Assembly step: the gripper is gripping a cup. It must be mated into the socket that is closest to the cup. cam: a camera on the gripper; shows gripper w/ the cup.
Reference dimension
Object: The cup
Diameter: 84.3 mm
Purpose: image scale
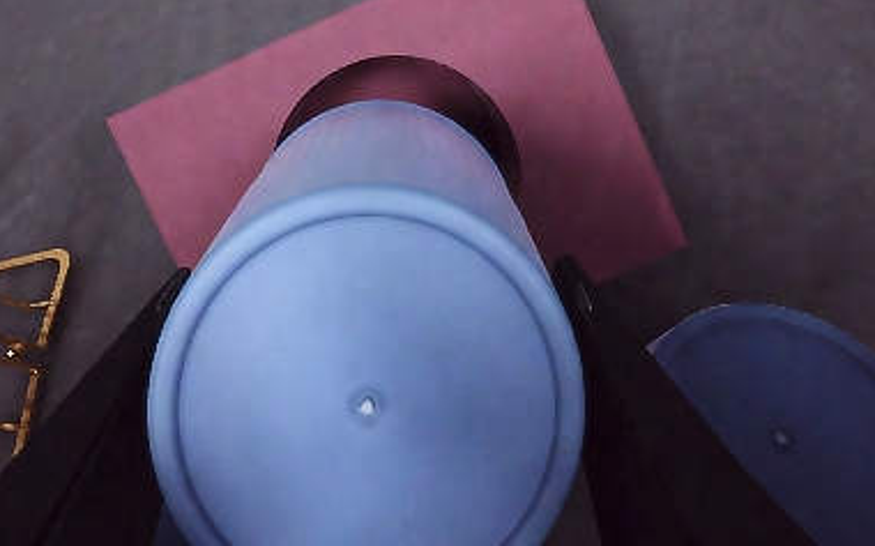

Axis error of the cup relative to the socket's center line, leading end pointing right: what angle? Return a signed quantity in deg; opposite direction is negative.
0

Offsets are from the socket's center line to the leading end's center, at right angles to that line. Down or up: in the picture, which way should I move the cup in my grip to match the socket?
up

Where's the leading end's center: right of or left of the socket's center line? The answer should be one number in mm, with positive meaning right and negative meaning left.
-4.9

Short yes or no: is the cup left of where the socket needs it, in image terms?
Yes

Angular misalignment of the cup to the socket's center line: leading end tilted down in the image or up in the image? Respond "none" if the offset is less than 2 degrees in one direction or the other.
Down

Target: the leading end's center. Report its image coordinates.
[381, 234]

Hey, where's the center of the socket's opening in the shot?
[396, 180]

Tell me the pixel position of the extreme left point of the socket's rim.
[270, 180]

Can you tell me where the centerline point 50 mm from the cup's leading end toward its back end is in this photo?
[377, 280]

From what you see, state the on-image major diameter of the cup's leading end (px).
271 px

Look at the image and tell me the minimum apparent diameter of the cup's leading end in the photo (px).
266 px

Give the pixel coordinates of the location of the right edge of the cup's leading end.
[514, 233]

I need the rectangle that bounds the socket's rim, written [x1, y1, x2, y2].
[271, 55, 520, 302]

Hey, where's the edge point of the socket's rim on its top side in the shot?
[396, 55]

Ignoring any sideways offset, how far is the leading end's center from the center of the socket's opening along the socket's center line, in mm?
Unclear from nearly end-on: roughly 13 to 34 mm. A side view would settle it.

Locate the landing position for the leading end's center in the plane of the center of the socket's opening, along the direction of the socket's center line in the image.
[382, 217]
